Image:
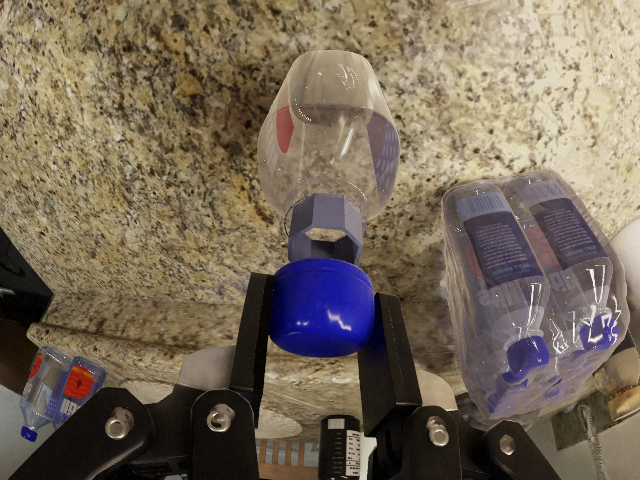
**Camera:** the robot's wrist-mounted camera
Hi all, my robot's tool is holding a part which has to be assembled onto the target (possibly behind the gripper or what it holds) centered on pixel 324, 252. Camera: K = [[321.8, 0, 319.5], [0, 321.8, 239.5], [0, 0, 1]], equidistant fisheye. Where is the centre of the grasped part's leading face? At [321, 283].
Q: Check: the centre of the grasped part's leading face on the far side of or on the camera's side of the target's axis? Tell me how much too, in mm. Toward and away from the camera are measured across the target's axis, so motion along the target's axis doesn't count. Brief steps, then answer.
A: Leading end at [321, 283], target at [324, 252]
Gap along the axis ≈ 13.1 mm
Pushed straight on, it lands at [323, 252]
Its miss has a component of 0.2 px towards the camera
Scale that way ≈ 2.01 px/mm
Offset = 0.2 / 2.01 = 0.1 mm
=> 0.1 mm to the camera's side

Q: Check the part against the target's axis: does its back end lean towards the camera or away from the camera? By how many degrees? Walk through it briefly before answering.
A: If it were straight, the part would be seen about 53° from end-on
It's seen about 61° from end-on
Its back end leans 61 - 53 = 8° away from the camera, so its leading end points towards the camera
=> 8° away

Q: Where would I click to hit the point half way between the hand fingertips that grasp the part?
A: [318, 307]

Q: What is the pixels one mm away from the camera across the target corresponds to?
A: 2.0

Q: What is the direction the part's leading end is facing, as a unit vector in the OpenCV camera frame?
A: [0.05, -0.80, 0.60]

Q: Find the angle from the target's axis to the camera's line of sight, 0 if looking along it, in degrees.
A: 47

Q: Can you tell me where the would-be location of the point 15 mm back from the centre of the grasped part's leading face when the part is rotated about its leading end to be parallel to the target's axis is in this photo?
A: [319, 325]
